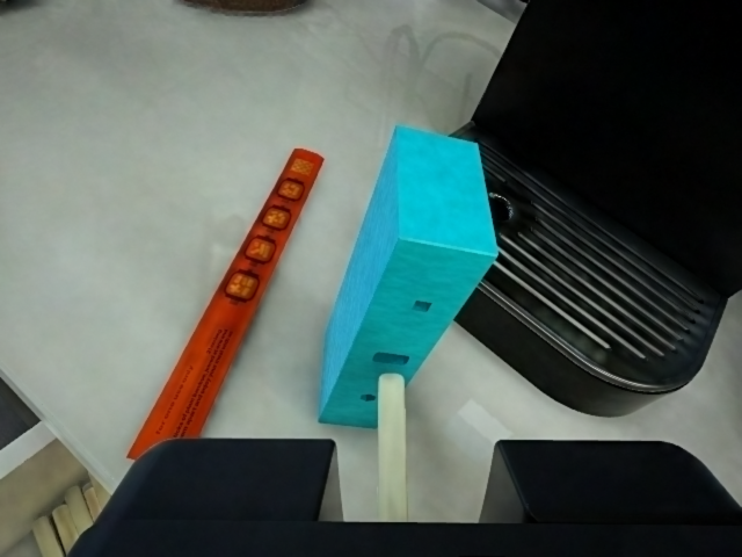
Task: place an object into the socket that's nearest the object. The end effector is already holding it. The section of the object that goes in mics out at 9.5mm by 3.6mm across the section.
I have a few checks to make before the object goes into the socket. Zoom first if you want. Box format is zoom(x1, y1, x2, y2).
zoom(300, 300, 450, 450)
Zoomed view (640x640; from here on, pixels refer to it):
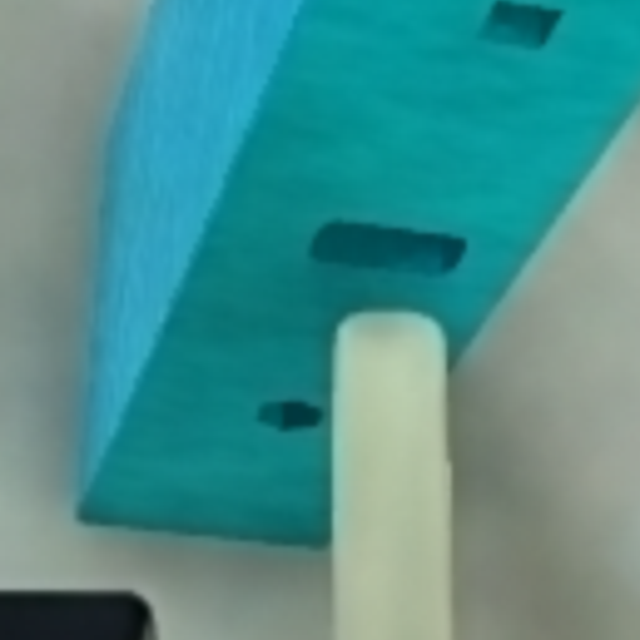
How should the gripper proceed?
Roll the object 14° clockwise, as seen from its rear end. Then guide it straight in.
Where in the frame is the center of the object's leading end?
(389, 316)
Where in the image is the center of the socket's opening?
(387, 249)
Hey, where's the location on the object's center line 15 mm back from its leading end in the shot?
(391, 486)
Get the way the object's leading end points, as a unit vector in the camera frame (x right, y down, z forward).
[0.01, -0.80, 0.59]
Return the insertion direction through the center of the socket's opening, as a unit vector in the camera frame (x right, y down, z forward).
[0.01, -0.79, 0.61]
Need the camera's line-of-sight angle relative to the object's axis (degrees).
64
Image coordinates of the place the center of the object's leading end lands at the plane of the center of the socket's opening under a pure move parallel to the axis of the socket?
(388, 247)
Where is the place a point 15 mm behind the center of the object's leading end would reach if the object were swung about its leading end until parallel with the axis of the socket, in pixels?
(391, 484)
